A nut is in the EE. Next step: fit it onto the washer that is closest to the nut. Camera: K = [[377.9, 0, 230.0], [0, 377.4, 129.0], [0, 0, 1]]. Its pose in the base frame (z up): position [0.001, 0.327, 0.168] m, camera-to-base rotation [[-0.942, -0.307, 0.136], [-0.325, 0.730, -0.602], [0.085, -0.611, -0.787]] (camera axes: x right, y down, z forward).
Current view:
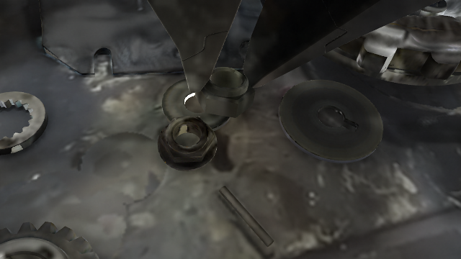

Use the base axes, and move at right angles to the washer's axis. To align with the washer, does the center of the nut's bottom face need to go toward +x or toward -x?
+x

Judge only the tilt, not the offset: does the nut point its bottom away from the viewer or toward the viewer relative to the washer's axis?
toward

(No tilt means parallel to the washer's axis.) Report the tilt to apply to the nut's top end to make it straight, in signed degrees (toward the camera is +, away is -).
+12°

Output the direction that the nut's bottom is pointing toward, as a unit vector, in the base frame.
[-0.03, 0.22, -0.98]

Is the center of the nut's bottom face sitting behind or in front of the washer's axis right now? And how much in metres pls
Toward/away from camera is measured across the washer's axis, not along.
in front, 0.0028 m

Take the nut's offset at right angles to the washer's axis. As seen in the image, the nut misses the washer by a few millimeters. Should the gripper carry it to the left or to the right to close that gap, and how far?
To the left, 10.0 mm

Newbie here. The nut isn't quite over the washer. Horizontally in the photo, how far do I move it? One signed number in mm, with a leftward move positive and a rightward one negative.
+10.0 mm

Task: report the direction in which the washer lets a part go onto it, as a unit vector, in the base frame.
[0.00, 0.00, -1.00]

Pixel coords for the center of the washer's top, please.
(198, 102)

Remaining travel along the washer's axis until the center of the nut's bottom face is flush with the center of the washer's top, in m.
0.0053 m

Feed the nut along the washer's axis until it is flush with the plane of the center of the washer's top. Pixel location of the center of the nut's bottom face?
(222, 109)

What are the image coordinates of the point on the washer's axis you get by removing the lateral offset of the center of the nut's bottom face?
(198, 93)

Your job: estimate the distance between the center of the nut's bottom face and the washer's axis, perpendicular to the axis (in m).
0.0104 m
